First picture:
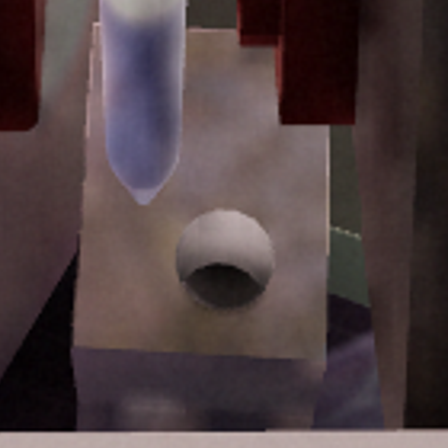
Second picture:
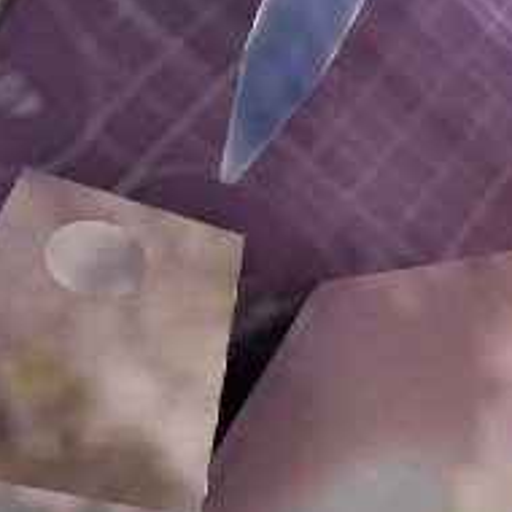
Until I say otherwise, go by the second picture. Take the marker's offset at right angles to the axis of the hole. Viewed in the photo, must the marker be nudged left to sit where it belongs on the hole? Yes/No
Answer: Yes
